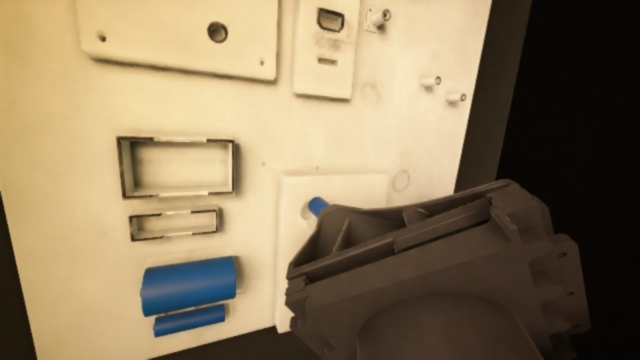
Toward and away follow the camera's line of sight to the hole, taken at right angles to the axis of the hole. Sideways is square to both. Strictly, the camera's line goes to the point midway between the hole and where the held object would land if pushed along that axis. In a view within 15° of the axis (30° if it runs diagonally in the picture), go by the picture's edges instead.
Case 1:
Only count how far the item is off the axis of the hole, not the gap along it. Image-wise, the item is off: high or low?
High
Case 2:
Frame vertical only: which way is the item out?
Toward the top
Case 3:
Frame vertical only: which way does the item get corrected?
Toward the bottom
